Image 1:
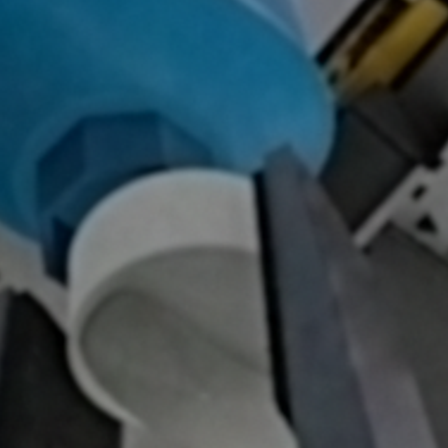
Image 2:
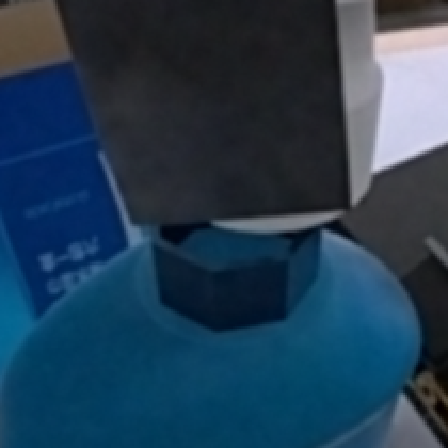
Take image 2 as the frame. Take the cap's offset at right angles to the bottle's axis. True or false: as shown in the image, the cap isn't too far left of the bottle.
True
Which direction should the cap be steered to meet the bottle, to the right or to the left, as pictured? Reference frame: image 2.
It should be steered to the left.
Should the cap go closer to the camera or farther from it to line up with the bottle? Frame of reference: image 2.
Closer
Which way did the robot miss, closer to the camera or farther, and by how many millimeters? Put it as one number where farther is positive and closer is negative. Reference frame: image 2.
+5.4 mm
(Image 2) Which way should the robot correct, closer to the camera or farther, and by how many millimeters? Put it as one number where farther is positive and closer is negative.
-5.4 mm
